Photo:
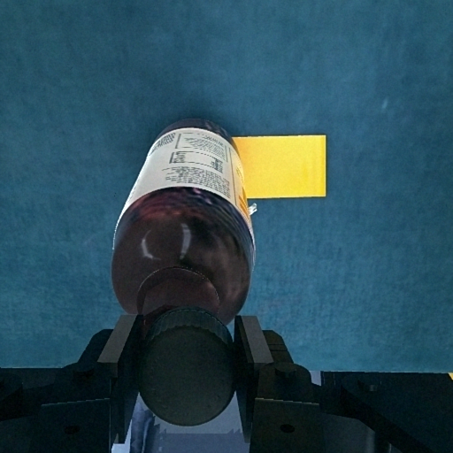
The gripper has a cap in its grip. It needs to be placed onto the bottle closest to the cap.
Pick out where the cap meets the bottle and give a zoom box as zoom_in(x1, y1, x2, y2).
zoom_in(100, 270, 280, 450)
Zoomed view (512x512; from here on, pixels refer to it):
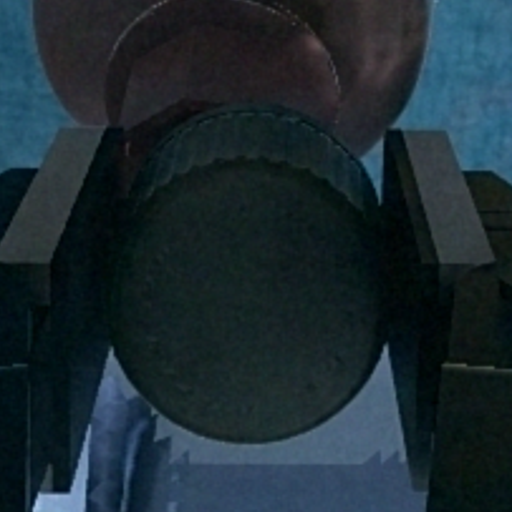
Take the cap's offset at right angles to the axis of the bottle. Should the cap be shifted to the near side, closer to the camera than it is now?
Yes
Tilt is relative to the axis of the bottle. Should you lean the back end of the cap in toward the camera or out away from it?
away
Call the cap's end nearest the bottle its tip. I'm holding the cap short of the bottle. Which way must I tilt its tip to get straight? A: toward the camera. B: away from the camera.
A
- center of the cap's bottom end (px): (253, 234)
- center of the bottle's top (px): (209, 187)
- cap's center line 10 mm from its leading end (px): (251, 269)
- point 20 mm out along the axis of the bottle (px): (195, 309)
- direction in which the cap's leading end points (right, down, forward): [-0.05, -0.11, 0.99]
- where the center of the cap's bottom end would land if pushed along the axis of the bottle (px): (255, 204)
